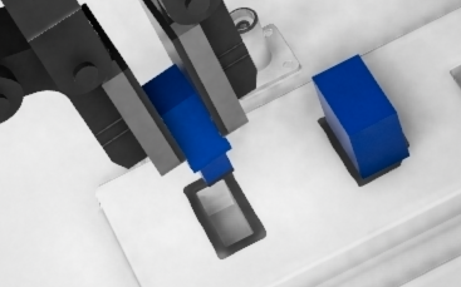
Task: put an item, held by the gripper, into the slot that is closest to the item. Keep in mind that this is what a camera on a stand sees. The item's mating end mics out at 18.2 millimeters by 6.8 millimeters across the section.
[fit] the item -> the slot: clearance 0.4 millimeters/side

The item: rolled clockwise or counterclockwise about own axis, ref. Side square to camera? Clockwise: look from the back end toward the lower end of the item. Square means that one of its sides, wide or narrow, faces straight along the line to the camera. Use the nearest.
Counterclockwise
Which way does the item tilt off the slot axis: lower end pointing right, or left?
Right
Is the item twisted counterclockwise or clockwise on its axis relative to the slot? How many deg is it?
7 degrees counterclockwise
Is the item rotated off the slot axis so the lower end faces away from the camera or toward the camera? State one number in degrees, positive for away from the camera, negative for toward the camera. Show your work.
If it were straight, the item would be seen about 41° from end-on
It's seen about 35° from end-on
Its back end leans 41 - 35 = 6° toward the camera, so its lower end points away from the camera
Answer: 6
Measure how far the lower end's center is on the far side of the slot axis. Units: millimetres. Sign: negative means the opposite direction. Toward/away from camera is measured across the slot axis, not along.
-0.9
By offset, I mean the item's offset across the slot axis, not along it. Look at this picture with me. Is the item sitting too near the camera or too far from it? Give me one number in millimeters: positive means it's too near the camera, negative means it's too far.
+0.9 mm
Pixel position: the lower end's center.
(201, 151)
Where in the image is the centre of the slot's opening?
(223, 211)
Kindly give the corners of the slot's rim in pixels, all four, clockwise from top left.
(193, 190), (222, 176), (254, 233), (225, 247)
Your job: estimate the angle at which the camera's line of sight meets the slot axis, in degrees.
40
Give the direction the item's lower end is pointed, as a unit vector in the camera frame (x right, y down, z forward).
[0.29, 0.52, 0.81]
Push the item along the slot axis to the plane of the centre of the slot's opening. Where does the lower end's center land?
(227, 213)
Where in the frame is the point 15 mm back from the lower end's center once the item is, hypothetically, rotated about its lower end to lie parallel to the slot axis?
(184, 109)
